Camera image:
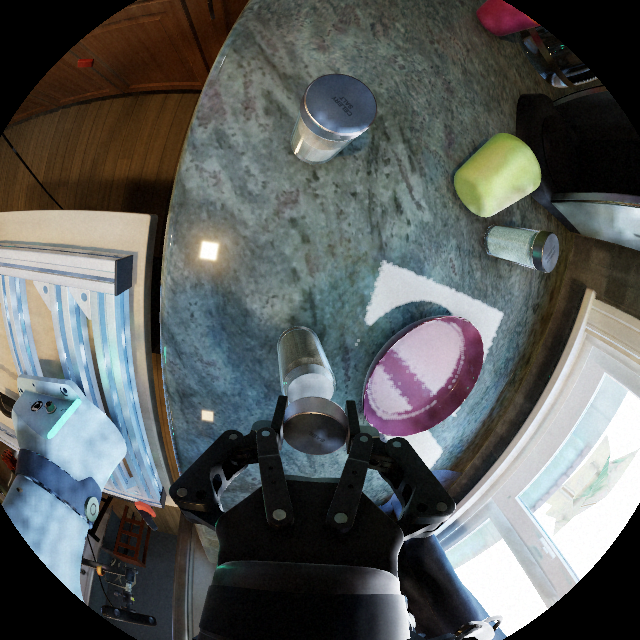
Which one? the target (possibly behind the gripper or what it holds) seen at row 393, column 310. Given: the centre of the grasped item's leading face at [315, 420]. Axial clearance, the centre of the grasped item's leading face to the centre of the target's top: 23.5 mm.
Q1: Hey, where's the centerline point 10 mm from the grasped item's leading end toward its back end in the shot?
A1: [314, 430]

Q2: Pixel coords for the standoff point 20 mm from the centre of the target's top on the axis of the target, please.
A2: [315, 411]

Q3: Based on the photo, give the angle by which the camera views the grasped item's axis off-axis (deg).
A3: 44.3

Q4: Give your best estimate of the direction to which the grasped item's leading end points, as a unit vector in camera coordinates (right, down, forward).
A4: [0.07, -0.36, 0.93]

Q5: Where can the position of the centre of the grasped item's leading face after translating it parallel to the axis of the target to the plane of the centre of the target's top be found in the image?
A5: [309, 399]

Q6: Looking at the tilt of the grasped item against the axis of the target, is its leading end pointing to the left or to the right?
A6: Right

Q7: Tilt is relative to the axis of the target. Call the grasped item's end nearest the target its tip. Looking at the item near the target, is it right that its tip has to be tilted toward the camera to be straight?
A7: Yes

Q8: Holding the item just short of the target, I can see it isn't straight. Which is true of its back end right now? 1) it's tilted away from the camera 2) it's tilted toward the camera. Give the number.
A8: 2

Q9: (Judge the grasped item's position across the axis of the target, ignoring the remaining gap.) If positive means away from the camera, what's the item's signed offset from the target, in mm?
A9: +5.5 mm

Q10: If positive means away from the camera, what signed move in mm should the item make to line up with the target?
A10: -5.5 mm
